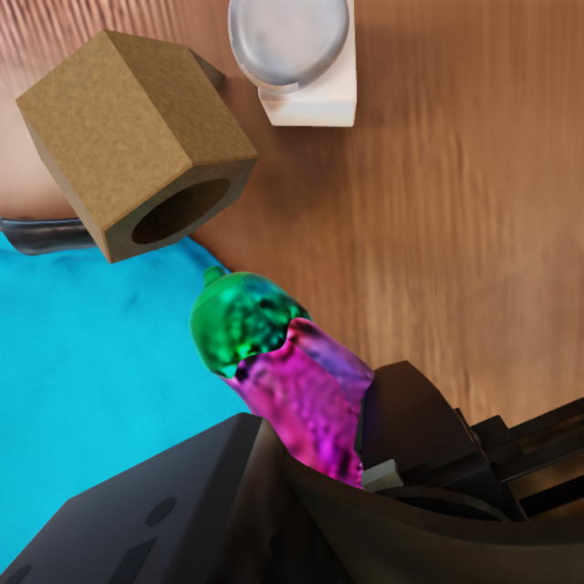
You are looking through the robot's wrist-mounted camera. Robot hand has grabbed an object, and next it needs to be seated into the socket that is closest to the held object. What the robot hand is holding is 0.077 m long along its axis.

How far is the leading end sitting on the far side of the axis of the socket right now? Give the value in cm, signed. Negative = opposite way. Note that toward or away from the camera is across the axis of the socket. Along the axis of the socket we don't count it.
-0.5
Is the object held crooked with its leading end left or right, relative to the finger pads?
Left
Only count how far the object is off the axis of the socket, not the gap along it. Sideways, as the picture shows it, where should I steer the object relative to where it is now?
Further right
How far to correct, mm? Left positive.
-2 mm
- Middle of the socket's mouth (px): [183, 212]
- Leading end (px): [209, 268]
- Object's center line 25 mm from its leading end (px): [265, 352]
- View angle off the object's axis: 81°
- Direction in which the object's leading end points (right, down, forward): [-0.55, -0.83, 0.01]
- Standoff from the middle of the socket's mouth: 1.7 cm
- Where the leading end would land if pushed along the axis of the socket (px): [171, 211]
